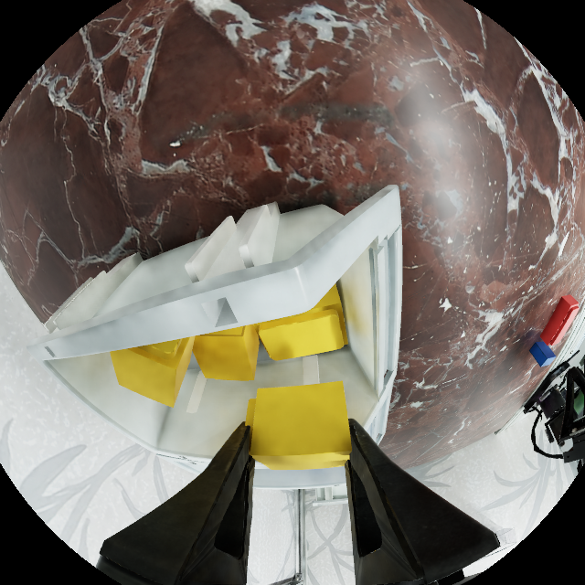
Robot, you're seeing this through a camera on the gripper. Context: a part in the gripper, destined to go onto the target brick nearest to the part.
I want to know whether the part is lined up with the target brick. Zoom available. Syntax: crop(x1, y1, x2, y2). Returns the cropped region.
crop(200, 270, 460, 530)
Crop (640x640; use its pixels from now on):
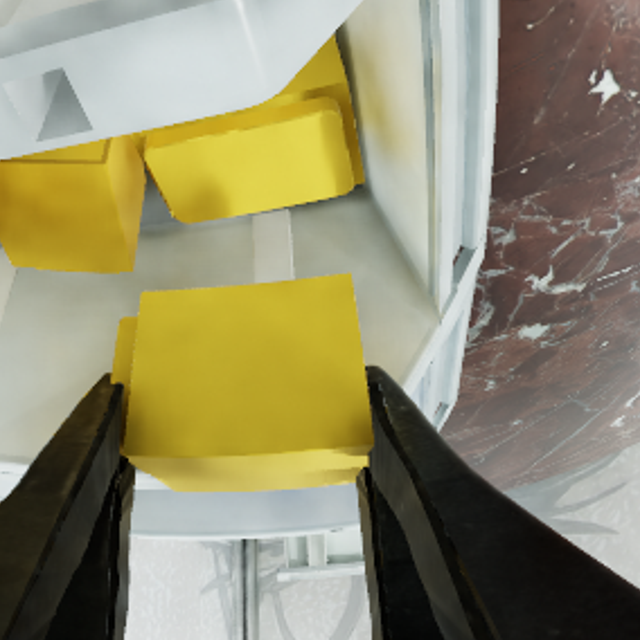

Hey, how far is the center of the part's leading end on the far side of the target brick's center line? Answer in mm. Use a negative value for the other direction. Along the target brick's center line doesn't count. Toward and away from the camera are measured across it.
13.0

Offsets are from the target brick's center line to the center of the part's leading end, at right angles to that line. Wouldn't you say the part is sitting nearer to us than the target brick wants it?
No

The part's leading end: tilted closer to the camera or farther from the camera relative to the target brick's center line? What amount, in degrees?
1 degree closer

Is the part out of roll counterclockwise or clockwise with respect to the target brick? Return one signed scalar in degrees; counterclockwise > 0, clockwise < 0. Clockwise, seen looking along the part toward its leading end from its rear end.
-5

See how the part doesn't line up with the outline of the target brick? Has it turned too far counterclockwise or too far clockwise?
clockwise

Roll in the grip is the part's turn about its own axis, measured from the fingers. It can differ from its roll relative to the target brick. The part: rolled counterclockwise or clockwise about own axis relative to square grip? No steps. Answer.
counterclockwise

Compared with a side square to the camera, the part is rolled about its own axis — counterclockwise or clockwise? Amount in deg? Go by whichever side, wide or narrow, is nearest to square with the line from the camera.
7 degrees counterclockwise

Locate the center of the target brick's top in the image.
x=252, y=174

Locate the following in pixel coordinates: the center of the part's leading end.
x=256, y=323

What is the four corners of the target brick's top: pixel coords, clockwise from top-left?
x=137, y=149, x=340, y=107, x=356, y=193, x=179, y=227

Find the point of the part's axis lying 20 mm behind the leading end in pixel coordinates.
x=258, y=415

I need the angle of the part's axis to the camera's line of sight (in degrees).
63

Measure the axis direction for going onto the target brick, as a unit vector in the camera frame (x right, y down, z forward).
[0.00, -0.57, 0.82]

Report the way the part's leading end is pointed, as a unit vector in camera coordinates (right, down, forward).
[0.01, -0.59, 0.81]

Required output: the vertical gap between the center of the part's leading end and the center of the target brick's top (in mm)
29.6

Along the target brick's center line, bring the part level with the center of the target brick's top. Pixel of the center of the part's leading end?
x=251, y=212

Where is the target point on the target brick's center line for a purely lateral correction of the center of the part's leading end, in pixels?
x=257, y=289
